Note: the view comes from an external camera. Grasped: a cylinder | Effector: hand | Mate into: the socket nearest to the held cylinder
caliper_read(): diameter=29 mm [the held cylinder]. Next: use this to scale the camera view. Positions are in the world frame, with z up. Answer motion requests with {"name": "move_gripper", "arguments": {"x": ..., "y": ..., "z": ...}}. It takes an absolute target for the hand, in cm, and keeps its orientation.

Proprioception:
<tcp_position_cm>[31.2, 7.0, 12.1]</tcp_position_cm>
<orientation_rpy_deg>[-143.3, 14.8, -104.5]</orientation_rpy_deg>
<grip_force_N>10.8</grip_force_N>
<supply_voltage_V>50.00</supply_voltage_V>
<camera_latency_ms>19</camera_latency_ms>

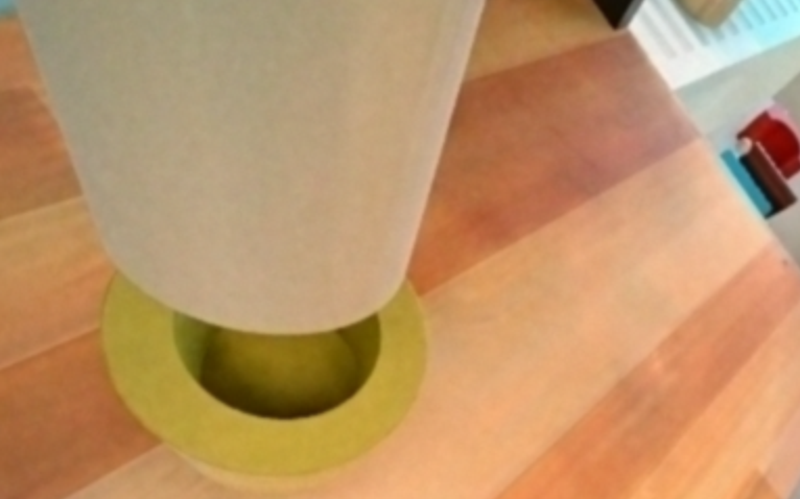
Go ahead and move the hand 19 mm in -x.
{"name": "move_gripper", "arguments": {"x": 29.3, "y": 7.0, "z": 12.1}}
